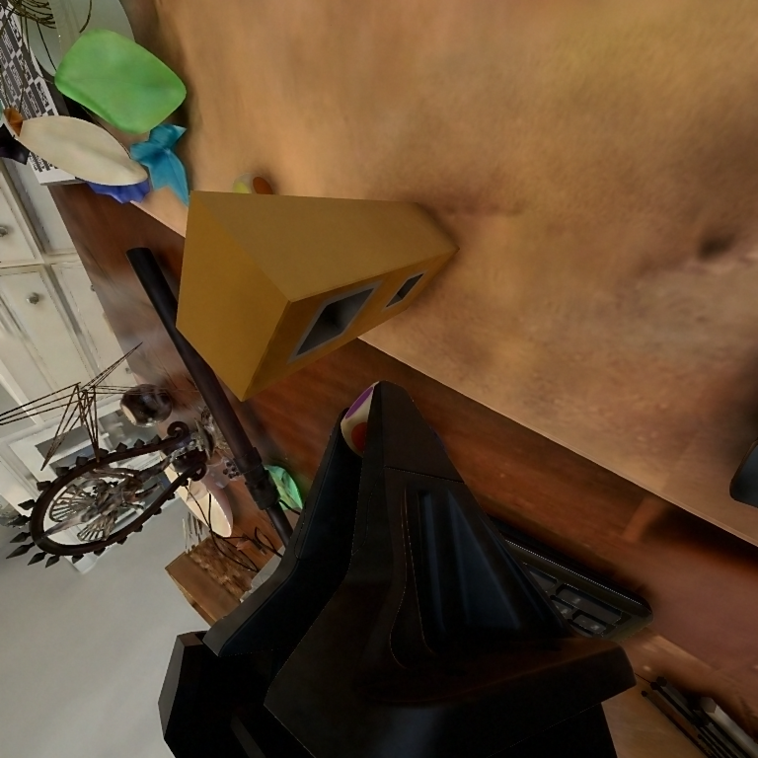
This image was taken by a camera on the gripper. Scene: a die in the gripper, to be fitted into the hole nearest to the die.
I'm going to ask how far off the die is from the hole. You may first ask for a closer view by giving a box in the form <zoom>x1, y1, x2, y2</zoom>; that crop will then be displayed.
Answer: <zoom>170, 210, 410, 450</zoom>
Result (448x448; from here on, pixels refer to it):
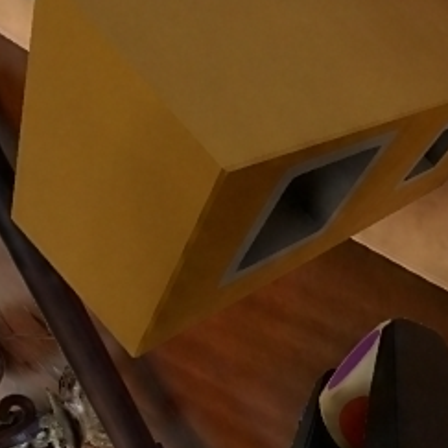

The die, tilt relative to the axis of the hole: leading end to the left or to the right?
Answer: left

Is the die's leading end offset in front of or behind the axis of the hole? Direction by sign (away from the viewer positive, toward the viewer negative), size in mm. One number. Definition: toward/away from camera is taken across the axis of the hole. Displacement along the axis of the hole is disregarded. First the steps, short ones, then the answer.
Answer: Leading end at (353, 358), hole at (309, 208)
Gap along the axis ≈ 26.5 mm
Pushed straight in, it lands at (262, 257)
Its miss has a component of 6.3 px away from the viewer
Scale that way ≈ 1.45 px/mm
Offset = 6.3 / 1.45 = 4.3 mm
Answer: 4.3

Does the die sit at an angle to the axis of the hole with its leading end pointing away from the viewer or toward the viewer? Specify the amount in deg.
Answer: 10° toward

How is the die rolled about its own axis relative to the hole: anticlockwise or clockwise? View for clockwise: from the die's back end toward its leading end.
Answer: clockwise

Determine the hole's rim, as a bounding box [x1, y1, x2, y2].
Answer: [233, 143, 383, 274]

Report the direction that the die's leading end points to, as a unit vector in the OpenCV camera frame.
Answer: [-0.74, -0.66, -0.14]

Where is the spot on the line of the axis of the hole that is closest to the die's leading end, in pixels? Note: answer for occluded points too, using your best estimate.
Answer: (403, 313)
